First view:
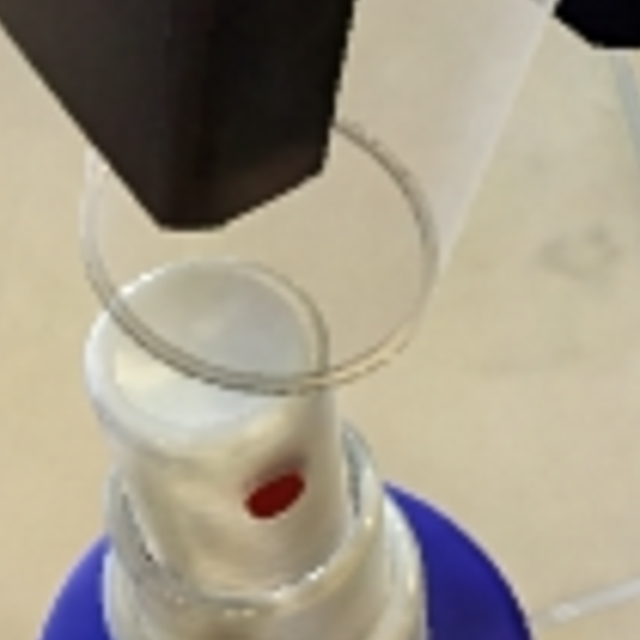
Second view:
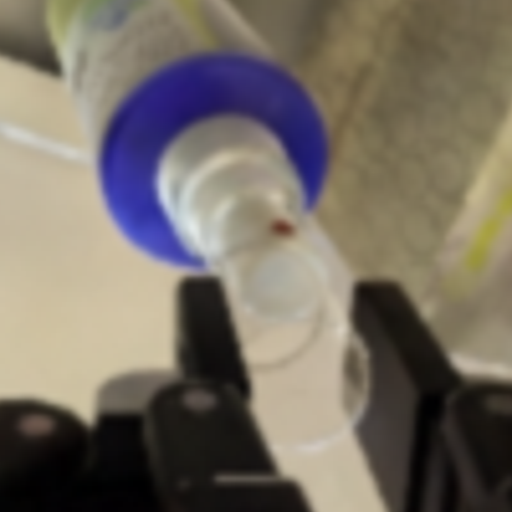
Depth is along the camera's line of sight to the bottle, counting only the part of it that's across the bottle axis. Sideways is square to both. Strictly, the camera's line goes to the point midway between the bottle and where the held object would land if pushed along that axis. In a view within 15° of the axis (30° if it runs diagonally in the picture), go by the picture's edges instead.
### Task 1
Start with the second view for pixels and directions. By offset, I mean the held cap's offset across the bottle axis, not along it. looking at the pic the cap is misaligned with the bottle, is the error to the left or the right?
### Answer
to the left

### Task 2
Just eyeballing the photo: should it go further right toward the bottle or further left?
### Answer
It should go further right.

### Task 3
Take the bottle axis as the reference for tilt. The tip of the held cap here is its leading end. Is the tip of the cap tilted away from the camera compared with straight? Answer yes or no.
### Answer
yes

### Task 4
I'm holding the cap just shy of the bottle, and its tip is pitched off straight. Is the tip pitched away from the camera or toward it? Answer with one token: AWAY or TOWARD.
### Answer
AWAY

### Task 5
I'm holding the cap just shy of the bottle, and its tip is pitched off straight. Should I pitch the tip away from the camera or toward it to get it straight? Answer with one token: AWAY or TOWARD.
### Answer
TOWARD
